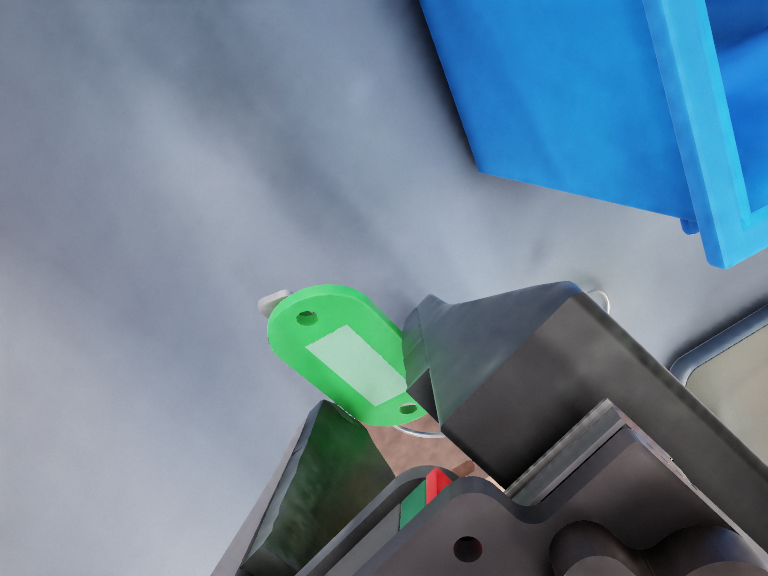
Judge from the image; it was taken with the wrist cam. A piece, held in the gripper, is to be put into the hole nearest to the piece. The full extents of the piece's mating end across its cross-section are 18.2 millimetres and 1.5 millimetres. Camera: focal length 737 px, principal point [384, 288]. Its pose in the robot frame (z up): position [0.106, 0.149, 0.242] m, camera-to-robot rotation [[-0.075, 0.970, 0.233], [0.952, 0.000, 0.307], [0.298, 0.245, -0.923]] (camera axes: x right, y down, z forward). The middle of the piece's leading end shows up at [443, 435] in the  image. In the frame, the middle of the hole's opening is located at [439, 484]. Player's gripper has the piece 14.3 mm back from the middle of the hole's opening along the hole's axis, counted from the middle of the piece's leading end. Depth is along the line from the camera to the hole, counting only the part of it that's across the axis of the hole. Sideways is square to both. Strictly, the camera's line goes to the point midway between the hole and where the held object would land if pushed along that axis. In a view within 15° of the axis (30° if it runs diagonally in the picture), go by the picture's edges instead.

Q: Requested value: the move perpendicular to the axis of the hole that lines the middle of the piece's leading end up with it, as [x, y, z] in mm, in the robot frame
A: [7.0, -7.1, -1.4]
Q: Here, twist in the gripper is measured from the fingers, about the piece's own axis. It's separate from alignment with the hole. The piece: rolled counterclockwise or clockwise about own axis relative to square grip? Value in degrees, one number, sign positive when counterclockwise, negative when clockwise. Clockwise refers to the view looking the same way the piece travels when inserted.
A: -35
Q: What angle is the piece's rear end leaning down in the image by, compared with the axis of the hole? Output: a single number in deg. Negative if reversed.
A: 1
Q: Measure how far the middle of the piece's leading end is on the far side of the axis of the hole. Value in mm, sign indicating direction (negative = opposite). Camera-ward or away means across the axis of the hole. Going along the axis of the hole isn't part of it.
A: -3
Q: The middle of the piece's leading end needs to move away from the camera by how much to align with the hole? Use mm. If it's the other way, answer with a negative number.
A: 3
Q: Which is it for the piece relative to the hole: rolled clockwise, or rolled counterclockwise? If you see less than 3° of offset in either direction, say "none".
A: clockwise
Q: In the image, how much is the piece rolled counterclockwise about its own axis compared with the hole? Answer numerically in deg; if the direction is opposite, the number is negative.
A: -24
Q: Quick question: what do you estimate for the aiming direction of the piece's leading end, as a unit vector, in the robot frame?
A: [0.63, 0.72, -0.30]
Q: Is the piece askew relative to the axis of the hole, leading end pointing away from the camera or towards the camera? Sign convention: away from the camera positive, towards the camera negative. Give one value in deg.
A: -1
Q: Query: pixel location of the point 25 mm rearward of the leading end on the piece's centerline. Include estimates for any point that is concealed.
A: [387, 389]
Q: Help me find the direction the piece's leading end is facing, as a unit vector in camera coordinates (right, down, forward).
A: [0.54, 0.54, 0.65]
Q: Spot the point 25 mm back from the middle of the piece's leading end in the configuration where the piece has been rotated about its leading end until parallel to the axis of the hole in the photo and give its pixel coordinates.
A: [390, 387]
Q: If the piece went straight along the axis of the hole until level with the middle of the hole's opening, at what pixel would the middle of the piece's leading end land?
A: [470, 459]
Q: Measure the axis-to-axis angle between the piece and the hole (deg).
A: 1
